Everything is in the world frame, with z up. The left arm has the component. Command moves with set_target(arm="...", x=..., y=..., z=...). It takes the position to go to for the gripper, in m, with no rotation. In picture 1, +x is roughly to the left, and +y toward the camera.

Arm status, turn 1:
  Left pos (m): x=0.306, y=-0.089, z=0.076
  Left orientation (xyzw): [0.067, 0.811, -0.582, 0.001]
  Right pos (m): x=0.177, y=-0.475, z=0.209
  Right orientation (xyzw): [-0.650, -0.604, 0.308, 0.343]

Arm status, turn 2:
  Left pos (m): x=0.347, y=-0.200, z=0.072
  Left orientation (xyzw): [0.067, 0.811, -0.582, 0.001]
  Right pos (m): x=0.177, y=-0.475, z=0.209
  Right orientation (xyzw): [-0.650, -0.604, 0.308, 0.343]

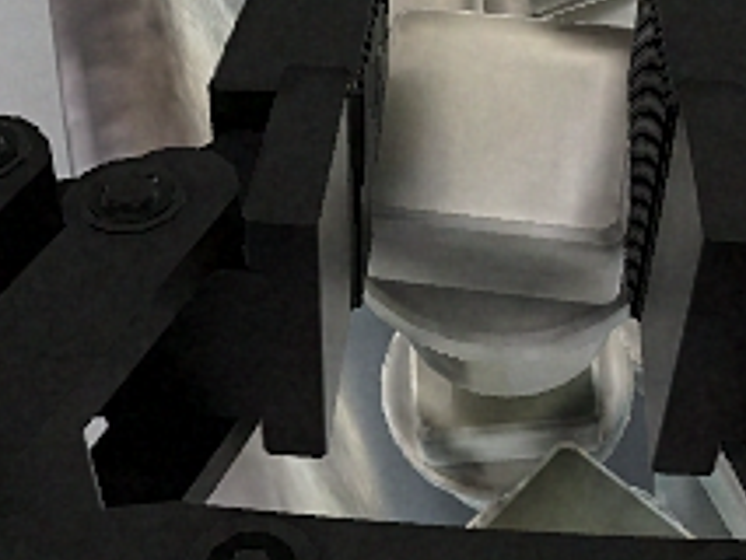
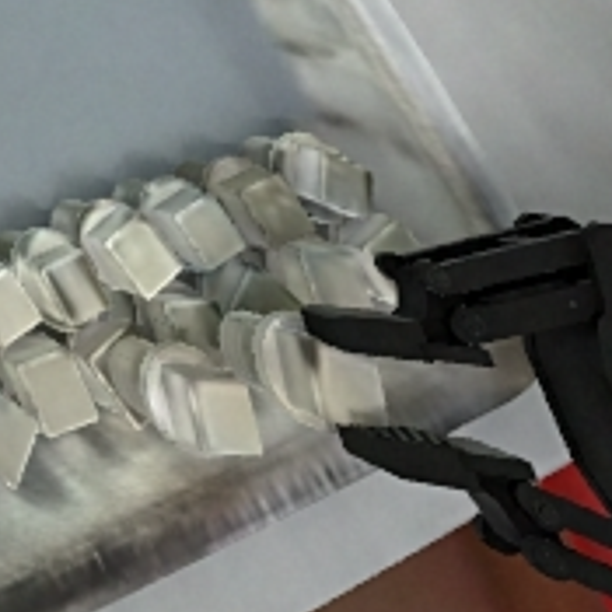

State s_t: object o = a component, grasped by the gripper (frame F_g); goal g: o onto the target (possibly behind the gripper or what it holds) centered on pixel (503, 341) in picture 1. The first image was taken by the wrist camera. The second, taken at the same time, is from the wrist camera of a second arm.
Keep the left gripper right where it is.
set_target(arm="left", x=0.347, y=-0.200, z=0.072)
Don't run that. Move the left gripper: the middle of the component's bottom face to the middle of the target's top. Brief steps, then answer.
Now at x=0.347, y=-0.200, z=0.072
Move by x=0.001, y=-0.002, z=-0.012
x: 0.347 + 0.001 = 0.348
y: -0.200 - 0.002 = -0.202
z: 0.072 - 0.012 = 0.060
Final answer: set_target(arm="left", x=0.348, y=-0.202, z=0.060)
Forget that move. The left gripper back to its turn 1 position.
set_target(arm="left", x=0.306, y=-0.089, z=0.076)
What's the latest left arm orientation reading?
[0.067, 0.811, -0.582, 0.001]
